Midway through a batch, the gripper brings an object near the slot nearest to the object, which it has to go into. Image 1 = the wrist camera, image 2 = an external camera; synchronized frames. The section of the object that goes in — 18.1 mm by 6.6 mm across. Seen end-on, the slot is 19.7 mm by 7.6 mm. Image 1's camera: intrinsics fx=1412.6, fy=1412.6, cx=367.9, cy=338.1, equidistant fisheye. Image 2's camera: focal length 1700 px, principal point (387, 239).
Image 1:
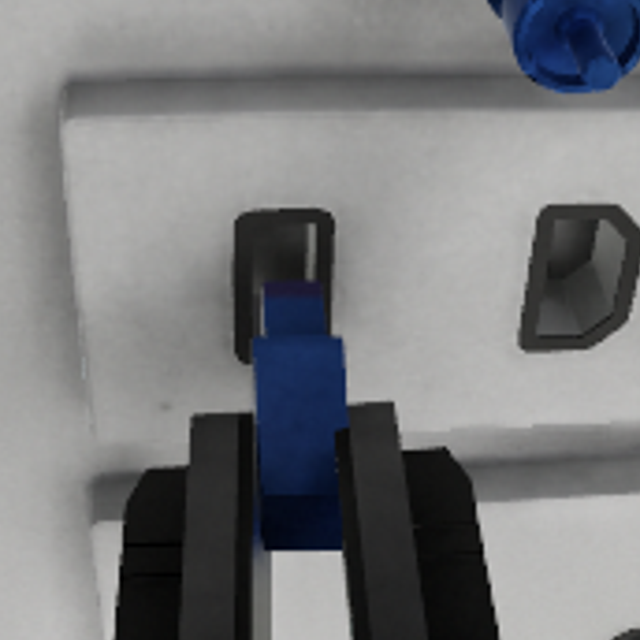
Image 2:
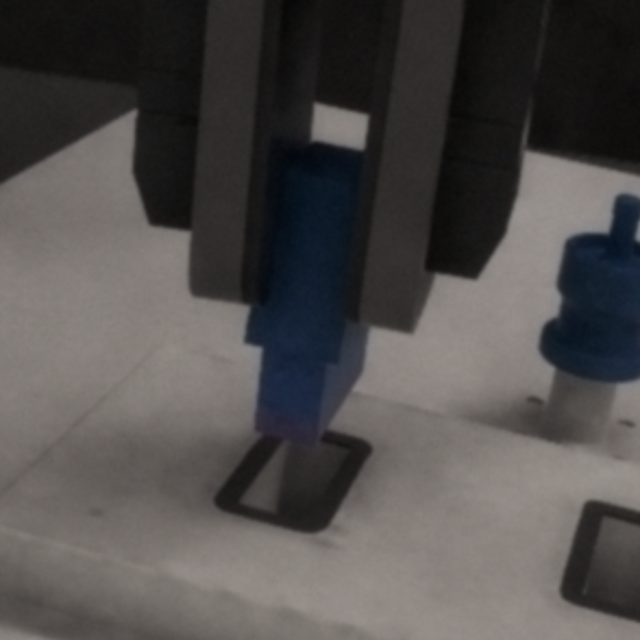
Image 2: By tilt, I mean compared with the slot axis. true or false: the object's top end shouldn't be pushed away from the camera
false

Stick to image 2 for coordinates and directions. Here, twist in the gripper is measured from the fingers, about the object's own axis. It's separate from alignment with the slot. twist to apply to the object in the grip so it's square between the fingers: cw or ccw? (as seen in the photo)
ccw

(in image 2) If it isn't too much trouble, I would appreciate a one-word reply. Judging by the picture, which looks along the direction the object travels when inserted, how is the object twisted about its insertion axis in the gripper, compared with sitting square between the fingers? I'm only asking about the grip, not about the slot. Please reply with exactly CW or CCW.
CW

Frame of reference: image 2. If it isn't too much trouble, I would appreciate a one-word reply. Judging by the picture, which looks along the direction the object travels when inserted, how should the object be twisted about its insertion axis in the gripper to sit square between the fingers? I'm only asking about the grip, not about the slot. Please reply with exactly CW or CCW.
CCW

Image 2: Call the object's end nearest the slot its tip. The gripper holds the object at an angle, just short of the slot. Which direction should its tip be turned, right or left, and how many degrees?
Left, 2 degrees

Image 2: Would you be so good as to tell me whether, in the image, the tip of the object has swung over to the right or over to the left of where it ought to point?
It has swung 2° over to the right.

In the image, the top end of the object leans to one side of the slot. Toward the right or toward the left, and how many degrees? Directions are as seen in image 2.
Toward the left, 2°
